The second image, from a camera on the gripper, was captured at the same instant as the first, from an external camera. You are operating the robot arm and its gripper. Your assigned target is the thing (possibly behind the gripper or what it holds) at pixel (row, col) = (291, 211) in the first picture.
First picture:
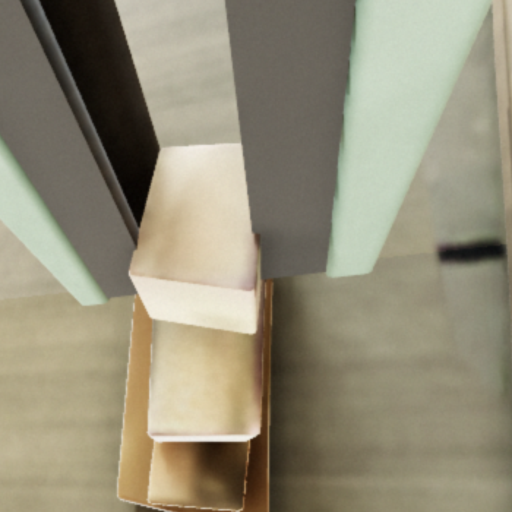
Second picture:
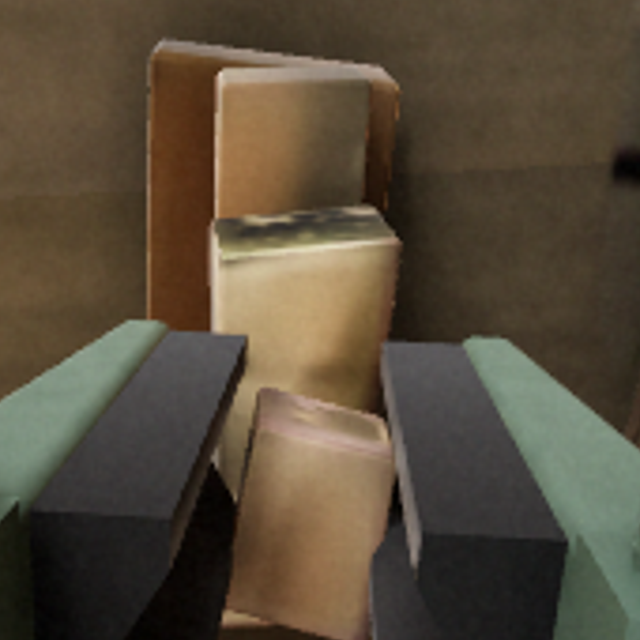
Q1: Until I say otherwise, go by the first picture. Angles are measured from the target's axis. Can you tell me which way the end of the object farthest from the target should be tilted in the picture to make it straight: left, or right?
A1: Right

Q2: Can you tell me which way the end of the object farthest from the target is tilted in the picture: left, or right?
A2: Left

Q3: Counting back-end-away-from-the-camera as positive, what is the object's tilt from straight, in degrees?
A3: 7 degrees

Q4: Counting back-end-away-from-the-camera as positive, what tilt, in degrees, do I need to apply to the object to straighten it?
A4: -7 degrees
